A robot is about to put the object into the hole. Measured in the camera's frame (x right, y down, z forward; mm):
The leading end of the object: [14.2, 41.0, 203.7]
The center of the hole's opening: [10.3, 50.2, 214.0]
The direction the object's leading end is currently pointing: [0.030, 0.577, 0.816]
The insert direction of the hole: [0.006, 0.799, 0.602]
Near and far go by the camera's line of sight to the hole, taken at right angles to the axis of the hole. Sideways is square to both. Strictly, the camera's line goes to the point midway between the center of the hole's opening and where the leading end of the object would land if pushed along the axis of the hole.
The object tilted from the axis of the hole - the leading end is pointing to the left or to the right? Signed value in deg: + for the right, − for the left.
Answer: 0.0

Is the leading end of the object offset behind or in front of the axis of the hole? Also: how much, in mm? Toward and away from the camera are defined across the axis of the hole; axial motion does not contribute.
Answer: In front, 2.4 mm

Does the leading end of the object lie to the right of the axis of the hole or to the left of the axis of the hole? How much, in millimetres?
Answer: Right, 4.2 mm

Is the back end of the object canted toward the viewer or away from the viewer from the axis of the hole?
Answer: Toward
